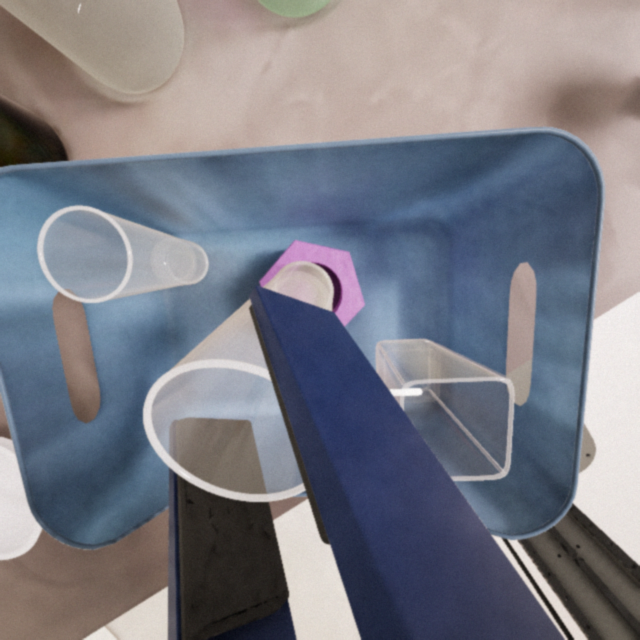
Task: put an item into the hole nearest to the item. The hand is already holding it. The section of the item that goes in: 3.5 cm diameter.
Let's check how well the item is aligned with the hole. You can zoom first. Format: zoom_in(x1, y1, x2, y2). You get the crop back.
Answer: zoom_in(130, 110, 470, 450)
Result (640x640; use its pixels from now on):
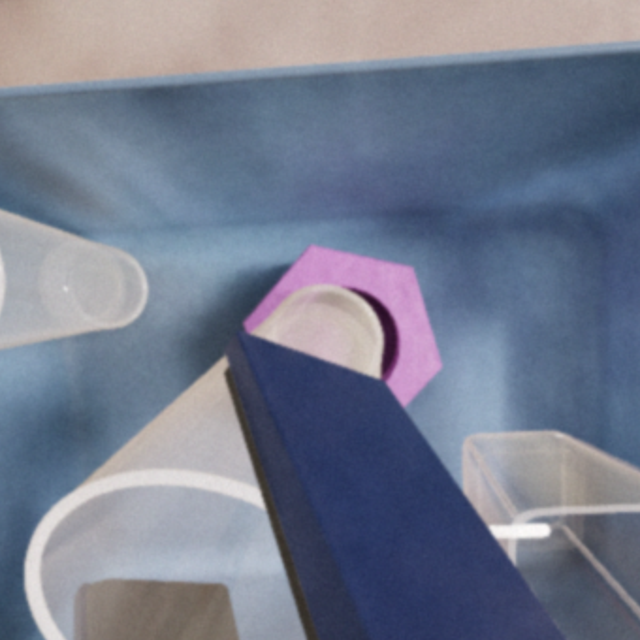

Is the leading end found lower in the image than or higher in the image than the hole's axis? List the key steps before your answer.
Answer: Leading end at (326, 339), hole at (342, 345)
Gap along the axis ≈ 6.8 mm
Pushed straight in, it lands at (328, 338)
Its miss has a component of 6.8 px toward the top of the picture
Scale that way ≈ 3.22 px/mm
Offset = 6.8 / 3.22 = 2.1 mm
So: higher

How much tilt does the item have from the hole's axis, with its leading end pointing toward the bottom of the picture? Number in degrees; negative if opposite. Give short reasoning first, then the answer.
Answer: Leading end at (326, 339)
50 mm back along its center line: (290, 418)
If it were straight, that would be at (306, 354)
The difference has a component of 66.2 px toward the bottom of the picture
At about 4.67 px/mm, that's 66.2 / 4.67 = 14.2 mm
Its rear end leans asin(14.2 / 50) = 16° that way, so its leading end points toward the top of the picture
So: -16

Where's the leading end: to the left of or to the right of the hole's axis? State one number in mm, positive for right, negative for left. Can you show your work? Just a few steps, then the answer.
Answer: Leading end at (326, 339), hole at (342, 345)
Gap along the axis ≈ 6.8 mm
Pushed straight in, it lands at (328, 338)
Its miss has a component of 14.0 px left
Scale that way ≈ 3.21 px/mm
Offset = 14.0 / 3.21 = 4.4 mm
So: -4.4

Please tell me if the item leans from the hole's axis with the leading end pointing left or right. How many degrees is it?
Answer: right, 5°

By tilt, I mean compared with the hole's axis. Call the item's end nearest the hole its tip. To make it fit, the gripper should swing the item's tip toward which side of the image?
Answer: Left

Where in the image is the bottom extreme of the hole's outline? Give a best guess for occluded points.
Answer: (342, 401)

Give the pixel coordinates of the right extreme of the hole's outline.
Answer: (400, 345)
